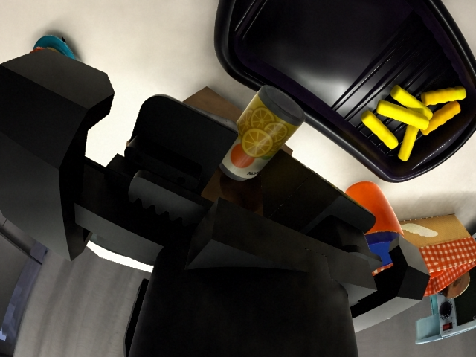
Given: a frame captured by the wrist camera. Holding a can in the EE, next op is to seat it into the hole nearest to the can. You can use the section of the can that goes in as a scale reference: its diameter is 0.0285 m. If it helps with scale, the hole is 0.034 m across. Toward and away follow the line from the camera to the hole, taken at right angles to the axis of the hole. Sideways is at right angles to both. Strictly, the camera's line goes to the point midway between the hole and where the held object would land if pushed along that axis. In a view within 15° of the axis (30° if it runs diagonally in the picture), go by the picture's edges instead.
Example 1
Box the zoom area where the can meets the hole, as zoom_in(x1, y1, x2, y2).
zoom_in(200, 60, 370, 230)
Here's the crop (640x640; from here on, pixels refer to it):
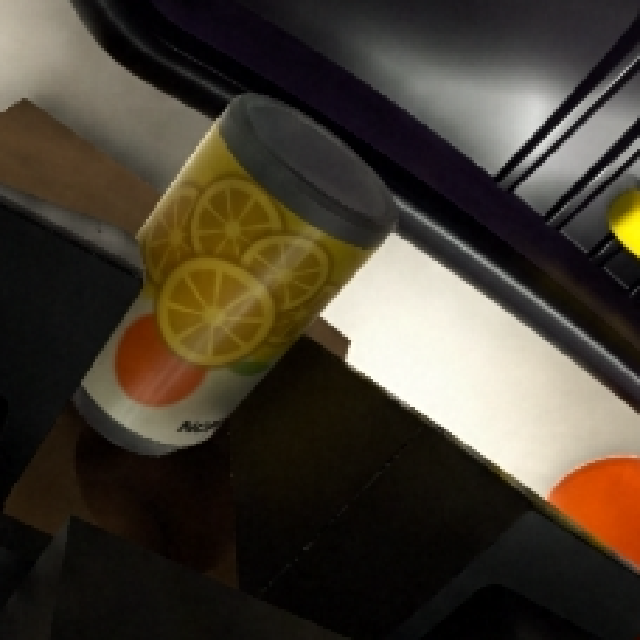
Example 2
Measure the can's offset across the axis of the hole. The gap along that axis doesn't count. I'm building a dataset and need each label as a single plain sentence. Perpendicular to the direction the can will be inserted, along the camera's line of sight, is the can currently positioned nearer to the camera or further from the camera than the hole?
It is positioned further from the camera.
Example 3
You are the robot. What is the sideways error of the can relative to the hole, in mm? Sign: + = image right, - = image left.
-14.1 mm
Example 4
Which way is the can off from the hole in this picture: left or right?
left
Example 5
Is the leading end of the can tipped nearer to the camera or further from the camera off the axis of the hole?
Nearer
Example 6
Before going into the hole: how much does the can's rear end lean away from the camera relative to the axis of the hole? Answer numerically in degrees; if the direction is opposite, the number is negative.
5
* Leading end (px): (128, 399)
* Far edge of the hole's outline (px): (205, 433)
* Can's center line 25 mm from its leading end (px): (210, 295)
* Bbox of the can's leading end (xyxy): [64, 346, 188, 458]
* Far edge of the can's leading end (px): (158, 371)
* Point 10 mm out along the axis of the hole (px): (194, 453)
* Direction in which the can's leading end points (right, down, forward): [-0.50, 0.59, 0.63]
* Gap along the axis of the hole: 7.2 mm
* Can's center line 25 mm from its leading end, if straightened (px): (208, 303)
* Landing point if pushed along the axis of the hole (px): (108, 423)
